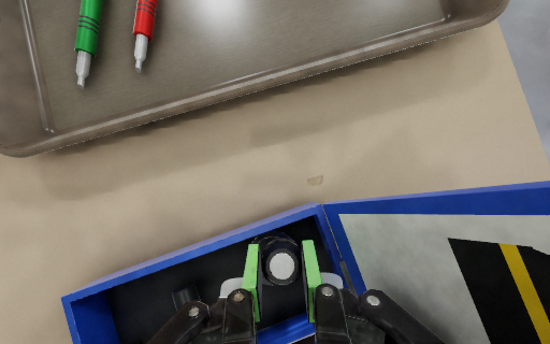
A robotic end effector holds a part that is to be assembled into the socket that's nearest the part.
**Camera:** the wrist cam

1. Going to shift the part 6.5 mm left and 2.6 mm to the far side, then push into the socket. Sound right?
No. Swing the part's tail end 6° to the far side, pivoting on its leading end. Then make that move, and guide it straight in.
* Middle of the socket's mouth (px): (273, 258)
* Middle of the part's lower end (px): (282, 258)
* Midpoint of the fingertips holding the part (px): (281, 255)
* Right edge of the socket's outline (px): (294, 260)
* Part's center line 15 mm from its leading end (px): (282, 262)
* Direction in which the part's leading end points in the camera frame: [0.03, 0.17, 0.98]
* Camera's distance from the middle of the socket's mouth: 18.0 cm

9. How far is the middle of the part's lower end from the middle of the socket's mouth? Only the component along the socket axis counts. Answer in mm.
Can't tell exactly from this far: probably 0 to 9 mm. A closer look would help.
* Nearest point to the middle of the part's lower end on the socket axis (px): (272, 260)
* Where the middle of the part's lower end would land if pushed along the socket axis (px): (282, 255)
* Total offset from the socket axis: 7.0 mm
